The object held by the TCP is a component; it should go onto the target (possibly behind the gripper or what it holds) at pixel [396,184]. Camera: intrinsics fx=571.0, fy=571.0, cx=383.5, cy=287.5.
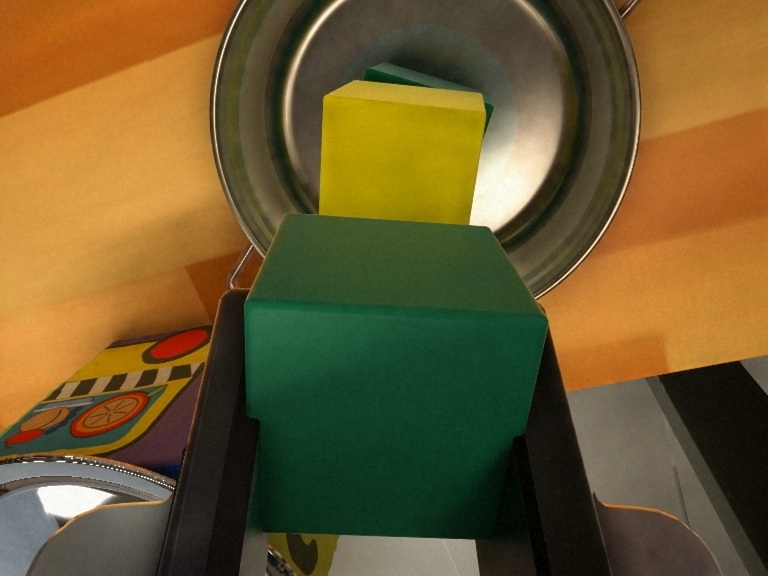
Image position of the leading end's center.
(380, 311)

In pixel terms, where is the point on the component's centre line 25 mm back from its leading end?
(385, 411)

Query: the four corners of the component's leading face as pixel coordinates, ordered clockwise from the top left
(283, 210), (490, 224), (462, 397), (281, 388)

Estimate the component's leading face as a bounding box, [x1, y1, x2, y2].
[281, 210, 490, 397]

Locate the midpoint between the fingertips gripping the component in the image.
(376, 340)

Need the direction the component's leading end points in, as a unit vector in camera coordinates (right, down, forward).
[-0.03, -0.40, 0.91]

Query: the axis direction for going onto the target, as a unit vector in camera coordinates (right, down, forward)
[0.13, -0.42, 0.90]

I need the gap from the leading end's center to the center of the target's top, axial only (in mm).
28.0 mm

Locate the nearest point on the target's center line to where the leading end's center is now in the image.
(374, 234)

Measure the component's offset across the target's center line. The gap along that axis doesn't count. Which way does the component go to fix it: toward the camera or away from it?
Toward the camera, 11.2 mm.

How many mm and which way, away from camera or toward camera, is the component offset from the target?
11.2 mm away from the camera.

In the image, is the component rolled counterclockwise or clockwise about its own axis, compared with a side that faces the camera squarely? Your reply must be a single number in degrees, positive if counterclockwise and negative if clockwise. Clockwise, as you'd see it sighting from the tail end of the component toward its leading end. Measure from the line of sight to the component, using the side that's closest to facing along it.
-7.3

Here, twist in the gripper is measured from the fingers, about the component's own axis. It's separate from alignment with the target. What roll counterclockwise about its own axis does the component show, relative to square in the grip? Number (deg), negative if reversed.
-0.6

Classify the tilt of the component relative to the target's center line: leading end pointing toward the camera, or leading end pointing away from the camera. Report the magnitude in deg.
away, 3.8°

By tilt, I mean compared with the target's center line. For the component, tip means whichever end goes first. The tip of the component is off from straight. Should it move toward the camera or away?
toward

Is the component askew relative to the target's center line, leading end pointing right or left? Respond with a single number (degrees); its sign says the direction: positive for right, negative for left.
-8.4

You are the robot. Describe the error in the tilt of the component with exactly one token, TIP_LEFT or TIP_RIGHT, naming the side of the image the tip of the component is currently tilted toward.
TIP_LEFT
